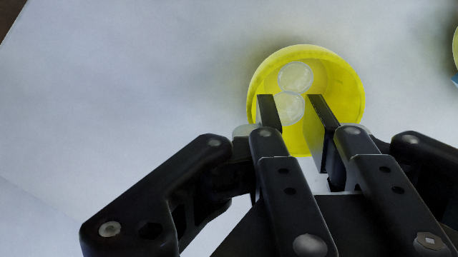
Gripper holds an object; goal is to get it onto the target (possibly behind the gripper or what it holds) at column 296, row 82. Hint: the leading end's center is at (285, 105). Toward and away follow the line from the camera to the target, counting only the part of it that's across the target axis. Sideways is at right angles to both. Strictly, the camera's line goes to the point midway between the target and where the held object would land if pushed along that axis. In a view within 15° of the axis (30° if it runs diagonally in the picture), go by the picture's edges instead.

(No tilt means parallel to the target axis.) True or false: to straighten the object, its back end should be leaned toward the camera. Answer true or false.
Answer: true
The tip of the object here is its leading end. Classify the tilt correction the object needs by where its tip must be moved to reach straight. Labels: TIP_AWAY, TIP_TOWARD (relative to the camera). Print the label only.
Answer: TIP_AWAY
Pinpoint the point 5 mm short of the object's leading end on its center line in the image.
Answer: (286, 111)
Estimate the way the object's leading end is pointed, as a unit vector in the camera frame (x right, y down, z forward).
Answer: [-0.02, -0.65, 0.76]
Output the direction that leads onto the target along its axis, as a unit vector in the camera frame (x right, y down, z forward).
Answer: [0.02, -0.51, 0.86]
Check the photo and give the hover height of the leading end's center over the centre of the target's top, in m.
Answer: 0.024
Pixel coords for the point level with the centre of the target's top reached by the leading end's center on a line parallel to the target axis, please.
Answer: (279, 85)
